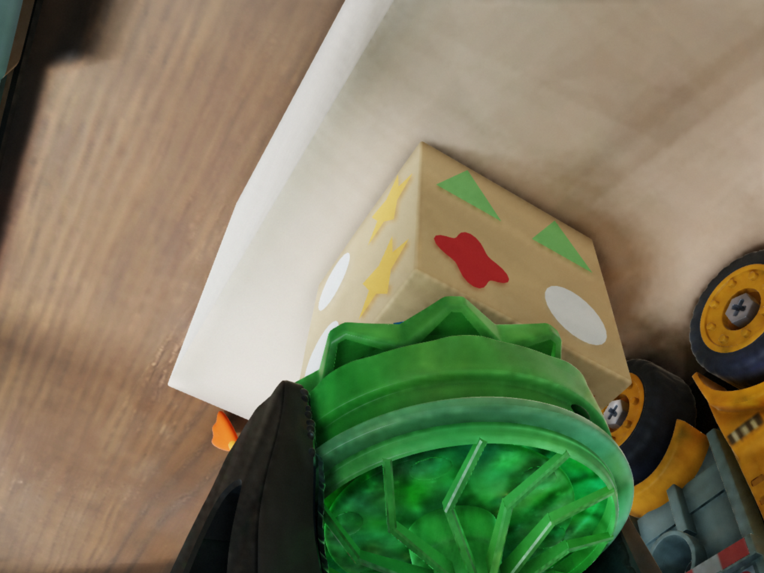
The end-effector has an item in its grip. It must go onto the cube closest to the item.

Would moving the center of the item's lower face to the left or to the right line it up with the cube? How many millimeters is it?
Right, 4.5 mm
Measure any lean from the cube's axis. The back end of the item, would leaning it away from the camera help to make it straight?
No
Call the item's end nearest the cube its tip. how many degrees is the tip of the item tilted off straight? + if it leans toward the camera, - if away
+3°
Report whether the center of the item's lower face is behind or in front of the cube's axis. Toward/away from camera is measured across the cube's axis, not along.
In front
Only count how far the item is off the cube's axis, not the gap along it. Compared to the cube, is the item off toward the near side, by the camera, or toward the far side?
Toward the near side, 22.3 mm.
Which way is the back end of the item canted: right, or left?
It's canted right.
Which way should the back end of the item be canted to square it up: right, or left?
It should be canted left.
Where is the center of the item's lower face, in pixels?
[427, 412]
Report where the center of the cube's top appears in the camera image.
[453, 409]
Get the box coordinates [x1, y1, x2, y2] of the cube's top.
[286, 270, 636, 516]
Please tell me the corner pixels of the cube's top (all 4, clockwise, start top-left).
[414, 270], [636, 386], [483, 516], [286, 431]
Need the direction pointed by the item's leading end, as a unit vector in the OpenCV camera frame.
[-0.11, -0.64, 0.76]
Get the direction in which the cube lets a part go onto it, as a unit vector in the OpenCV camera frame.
[0.06, -0.61, 0.79]
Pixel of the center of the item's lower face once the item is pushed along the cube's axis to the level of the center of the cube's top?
[429, 323]
